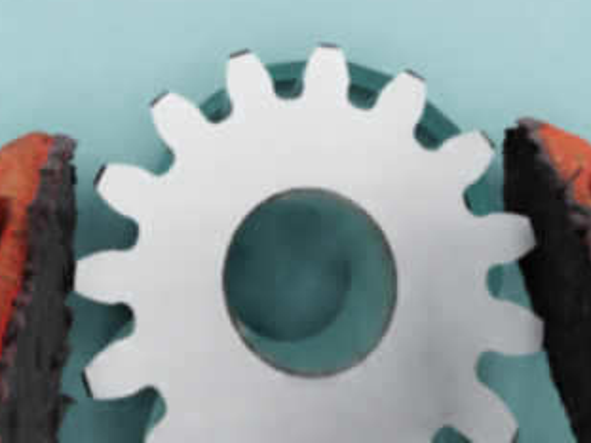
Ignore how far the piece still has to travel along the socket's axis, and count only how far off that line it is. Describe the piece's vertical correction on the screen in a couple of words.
Move it up

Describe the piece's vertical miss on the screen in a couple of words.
Too far down

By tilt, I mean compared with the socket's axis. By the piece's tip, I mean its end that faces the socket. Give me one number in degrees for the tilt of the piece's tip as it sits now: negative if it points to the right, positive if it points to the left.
+4°

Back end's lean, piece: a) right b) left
a

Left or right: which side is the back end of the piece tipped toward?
Right

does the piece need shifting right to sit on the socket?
yes
